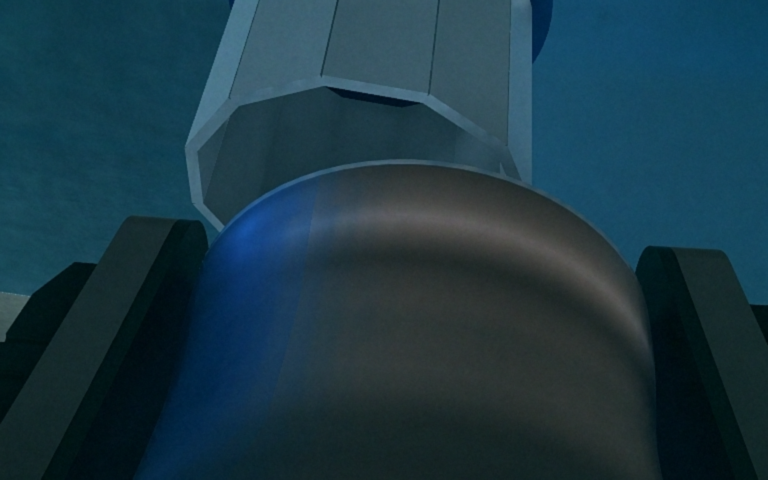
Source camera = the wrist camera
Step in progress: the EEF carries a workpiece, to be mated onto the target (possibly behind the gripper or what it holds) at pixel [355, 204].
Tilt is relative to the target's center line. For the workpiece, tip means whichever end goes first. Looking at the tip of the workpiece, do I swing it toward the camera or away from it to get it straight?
Toward

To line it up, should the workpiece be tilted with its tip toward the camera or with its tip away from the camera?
Tilt it 15° with its tip toward the camera.

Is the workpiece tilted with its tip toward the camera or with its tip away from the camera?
It's tilted 15° with its tip away from the camera.

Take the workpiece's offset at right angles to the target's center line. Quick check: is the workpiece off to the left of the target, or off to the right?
It's off to the right.
